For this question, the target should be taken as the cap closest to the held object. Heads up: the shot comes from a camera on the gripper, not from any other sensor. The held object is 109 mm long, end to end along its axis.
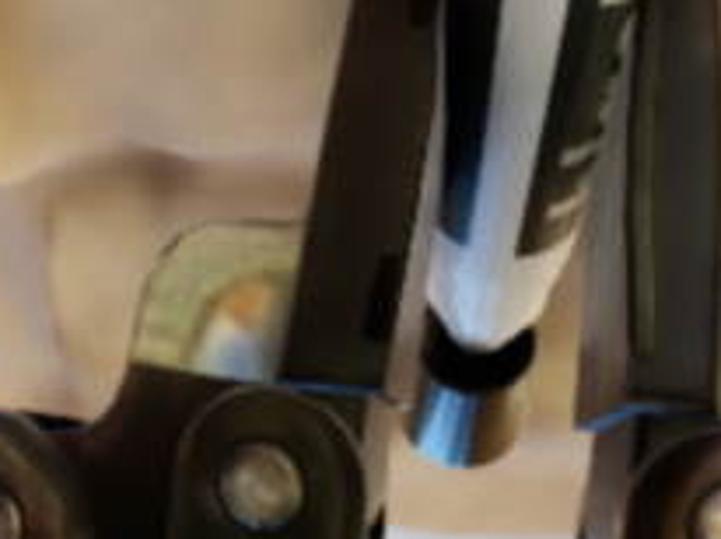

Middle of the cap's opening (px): (476, 338)
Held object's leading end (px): (479, 324)
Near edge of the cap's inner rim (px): (466, 388)
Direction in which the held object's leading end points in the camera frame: [-0.07, 0.69, 0.72]
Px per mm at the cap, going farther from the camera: 6.7
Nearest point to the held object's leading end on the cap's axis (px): (477, 336)
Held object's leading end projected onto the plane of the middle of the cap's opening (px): (479, 326)
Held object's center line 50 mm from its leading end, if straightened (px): (536, 26)
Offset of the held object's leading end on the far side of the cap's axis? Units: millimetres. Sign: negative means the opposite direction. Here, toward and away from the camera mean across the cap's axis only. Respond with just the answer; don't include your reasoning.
1.9
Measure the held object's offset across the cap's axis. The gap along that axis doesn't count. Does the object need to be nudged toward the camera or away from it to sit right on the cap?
Toward it
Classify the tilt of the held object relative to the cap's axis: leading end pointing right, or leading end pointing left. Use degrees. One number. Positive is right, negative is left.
0
